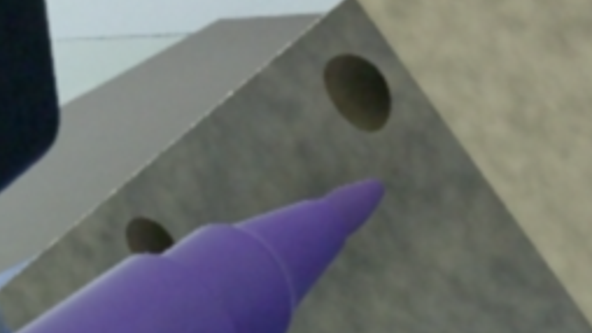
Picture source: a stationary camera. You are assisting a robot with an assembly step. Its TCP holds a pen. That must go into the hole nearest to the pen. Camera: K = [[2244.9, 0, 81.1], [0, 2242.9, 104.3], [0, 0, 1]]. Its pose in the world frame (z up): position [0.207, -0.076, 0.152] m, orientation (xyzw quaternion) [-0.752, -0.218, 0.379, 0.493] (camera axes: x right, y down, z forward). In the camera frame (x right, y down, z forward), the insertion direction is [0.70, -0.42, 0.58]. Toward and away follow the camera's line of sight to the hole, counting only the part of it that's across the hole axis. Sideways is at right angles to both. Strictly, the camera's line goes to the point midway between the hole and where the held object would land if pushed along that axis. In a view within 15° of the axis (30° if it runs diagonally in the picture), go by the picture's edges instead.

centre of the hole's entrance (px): (357, 92)
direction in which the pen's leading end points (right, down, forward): [0.73, -0.44, 0.52]
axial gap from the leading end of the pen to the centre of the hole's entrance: 5.5 mm
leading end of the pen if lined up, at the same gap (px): (322, 115)
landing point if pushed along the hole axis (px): (415, 160)
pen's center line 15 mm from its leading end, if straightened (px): (281, 255)

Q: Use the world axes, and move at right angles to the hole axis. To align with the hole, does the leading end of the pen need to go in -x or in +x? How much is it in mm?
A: 4.5 mm -x

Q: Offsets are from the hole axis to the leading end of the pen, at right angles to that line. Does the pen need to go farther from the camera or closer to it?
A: Farther from the camera, by 1.3 mm.

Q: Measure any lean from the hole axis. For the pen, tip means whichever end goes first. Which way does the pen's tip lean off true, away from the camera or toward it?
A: Toward

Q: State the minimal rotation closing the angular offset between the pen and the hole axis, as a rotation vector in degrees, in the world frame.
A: [-1, 0, 4]

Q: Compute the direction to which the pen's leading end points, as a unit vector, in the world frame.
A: [0.06, 1.00, 0.03]

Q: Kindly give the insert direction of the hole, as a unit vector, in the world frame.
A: [0.00, 1.00, 0.00]
